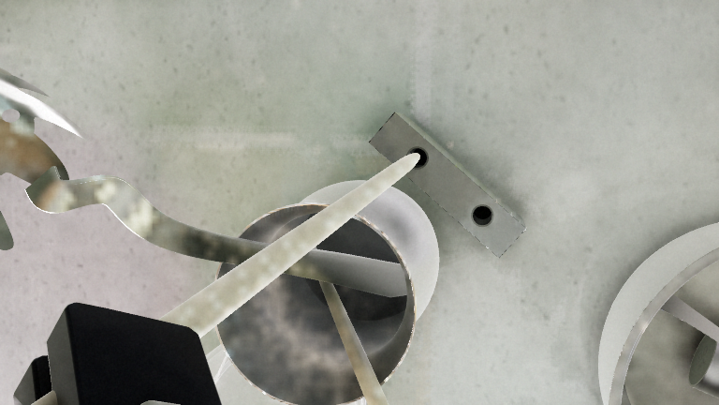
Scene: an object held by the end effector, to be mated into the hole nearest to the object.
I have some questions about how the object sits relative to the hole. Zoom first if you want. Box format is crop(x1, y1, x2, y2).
crop(380, 90, 480, 190)
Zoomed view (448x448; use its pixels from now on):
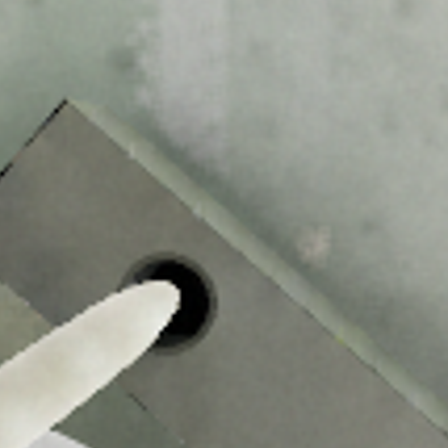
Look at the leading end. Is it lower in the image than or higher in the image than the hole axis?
higher
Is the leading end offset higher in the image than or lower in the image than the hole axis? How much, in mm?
higher, 4 mm
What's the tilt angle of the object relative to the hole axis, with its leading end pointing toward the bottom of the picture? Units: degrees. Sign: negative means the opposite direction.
-7.4
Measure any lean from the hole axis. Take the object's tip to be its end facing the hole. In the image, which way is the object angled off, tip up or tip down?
Tip up
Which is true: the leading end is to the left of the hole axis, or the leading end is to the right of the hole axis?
right
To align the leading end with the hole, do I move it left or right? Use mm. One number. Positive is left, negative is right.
9
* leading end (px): (165, 295)
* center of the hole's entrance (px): (166, 303)
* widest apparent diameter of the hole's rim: 87 px
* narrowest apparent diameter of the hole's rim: 85 px
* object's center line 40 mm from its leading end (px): (49, 380)
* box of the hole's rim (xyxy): [123, 260, 209, 346]
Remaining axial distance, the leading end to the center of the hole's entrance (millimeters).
Can't tell exactly when looking along the axis: about 94 to 138 mm. A side view would settle it.
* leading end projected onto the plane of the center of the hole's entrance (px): (245, 267)
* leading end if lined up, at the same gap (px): (59, 343)
